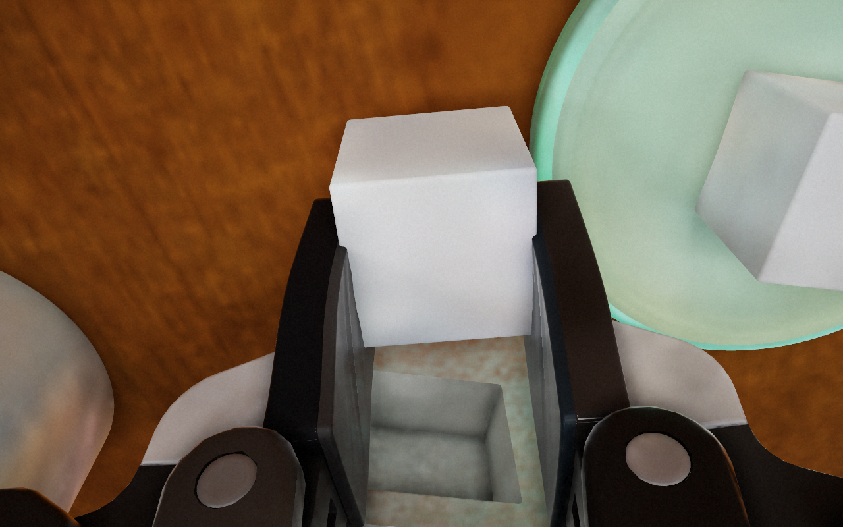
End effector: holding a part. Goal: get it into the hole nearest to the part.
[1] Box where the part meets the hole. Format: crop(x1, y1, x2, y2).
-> crop(130, 17, 640, 527)
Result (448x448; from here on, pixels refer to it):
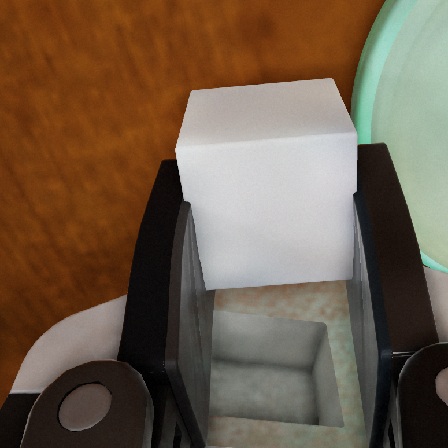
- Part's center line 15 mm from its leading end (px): (267, 164)
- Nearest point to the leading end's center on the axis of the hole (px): (289, 267)

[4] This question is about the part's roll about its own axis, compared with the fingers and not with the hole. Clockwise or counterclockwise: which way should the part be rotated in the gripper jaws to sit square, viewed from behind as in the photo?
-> Clockwise

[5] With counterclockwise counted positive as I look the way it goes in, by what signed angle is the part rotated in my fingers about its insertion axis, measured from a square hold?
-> 2°
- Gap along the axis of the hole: 0.0218 m
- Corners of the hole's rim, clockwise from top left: (202, 308), (325, 322), (344, 428), (191, 413)
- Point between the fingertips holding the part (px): (274, 202)

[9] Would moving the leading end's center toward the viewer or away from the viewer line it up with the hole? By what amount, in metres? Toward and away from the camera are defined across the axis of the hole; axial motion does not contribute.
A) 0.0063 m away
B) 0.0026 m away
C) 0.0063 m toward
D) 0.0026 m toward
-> C

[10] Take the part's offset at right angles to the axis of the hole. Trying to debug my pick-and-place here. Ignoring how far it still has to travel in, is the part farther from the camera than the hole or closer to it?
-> Farther
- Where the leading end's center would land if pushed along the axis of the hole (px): (254, 335)

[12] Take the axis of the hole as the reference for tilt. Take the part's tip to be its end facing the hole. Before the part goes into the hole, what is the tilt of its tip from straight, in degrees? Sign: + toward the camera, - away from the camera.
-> -2°

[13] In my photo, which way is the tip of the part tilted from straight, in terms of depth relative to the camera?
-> Away from the camera

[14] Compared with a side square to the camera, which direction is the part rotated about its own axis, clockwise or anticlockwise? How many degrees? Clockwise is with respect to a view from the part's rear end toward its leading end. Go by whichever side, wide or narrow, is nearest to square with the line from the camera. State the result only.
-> 0°
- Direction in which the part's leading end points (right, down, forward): [0.09, 0.85, 0.52]
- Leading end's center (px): (274, 242)
